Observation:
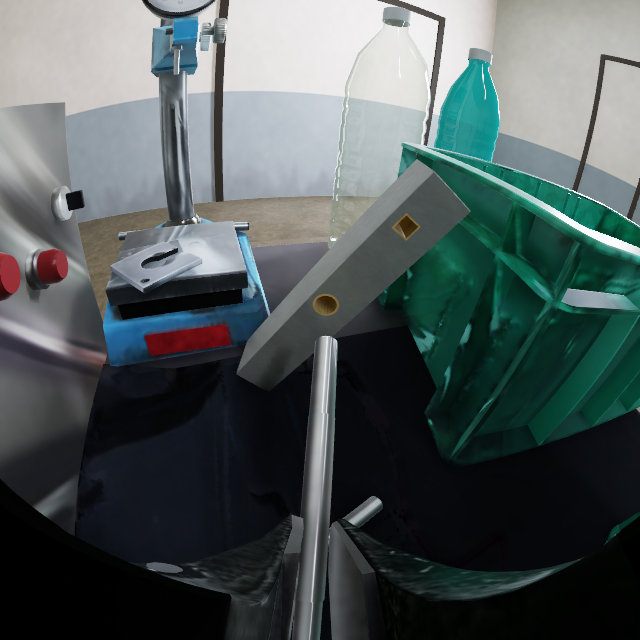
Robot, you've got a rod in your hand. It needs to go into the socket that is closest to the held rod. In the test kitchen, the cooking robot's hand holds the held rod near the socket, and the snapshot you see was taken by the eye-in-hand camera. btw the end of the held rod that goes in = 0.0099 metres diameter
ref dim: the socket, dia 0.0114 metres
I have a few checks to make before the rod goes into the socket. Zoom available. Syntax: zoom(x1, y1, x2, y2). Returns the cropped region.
zoom(240, 250, 440, 450)
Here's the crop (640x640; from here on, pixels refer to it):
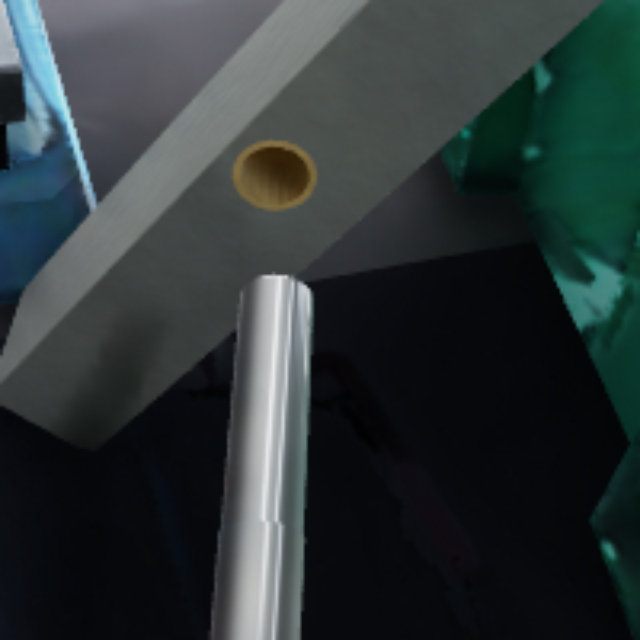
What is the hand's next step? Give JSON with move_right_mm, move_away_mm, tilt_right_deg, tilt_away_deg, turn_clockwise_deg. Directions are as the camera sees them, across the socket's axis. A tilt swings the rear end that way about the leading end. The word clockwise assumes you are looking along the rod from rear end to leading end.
{"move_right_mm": -1.7, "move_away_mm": 2.4, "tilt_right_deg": -1, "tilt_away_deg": -16, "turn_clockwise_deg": 0}
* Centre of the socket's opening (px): (274, 176)
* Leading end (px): (276, 291)
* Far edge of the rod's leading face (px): (275, 310)
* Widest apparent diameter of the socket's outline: 70 px
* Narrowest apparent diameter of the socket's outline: 57 px
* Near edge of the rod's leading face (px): (278, 271)
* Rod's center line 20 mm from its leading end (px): (268, 423)
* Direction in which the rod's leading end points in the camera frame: [0.06, -0.81, 0.59]
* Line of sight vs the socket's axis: 35°
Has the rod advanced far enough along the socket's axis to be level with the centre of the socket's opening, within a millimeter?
No
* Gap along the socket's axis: 0.0309 m
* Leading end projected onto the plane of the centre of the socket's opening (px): (285, 164)
